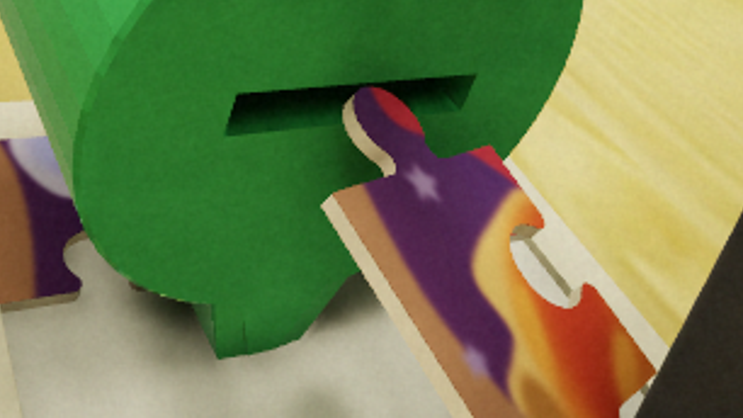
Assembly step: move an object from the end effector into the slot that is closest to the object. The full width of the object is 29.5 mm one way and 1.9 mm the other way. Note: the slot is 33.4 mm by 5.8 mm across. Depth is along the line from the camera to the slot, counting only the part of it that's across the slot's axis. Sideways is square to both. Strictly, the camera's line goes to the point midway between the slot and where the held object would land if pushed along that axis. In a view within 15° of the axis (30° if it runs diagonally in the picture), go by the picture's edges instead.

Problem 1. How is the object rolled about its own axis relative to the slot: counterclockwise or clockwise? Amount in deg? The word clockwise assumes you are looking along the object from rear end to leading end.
11° clockwise
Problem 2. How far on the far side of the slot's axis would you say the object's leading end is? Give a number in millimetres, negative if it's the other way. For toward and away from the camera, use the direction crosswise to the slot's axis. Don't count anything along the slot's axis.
-3.3
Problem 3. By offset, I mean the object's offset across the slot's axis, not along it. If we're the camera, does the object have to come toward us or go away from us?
away from us
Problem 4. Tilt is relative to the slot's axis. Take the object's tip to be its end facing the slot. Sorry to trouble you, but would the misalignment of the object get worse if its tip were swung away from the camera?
No
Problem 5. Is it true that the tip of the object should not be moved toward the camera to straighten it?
Yes
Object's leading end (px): [360, 92]
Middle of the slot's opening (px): [359, 103]
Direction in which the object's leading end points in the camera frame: [-0.52, -0.74, 0.42]
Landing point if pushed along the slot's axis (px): [353, 84]
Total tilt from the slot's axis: 20°
